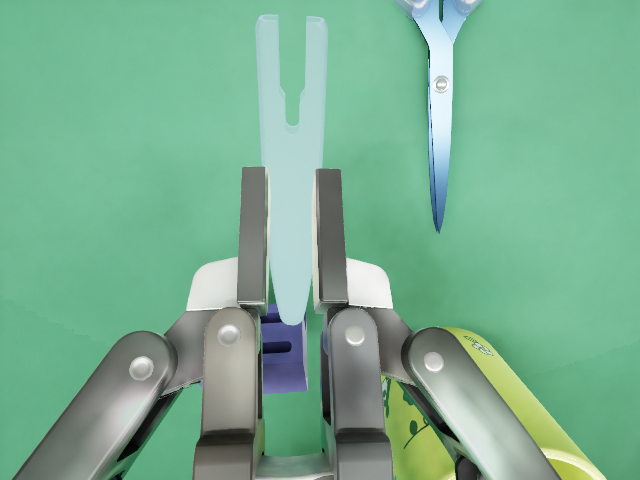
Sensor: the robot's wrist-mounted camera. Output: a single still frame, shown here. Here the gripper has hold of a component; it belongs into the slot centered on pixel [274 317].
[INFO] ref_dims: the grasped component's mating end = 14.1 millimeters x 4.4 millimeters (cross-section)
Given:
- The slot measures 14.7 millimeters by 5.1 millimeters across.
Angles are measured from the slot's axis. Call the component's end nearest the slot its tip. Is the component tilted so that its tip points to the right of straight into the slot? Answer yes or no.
no
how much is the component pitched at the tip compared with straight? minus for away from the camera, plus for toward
+4°
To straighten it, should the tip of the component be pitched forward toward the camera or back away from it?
The tip should be pitched back away from the camera.
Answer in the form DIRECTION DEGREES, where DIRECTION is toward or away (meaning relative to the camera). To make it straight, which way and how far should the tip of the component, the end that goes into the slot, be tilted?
away 4
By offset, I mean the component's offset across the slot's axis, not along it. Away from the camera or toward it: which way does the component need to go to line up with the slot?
away
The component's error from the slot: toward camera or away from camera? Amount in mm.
Toward camera, 7.6 mm.
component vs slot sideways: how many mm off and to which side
6.6 mm, right
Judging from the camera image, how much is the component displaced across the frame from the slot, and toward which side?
6.6 mm toward the right
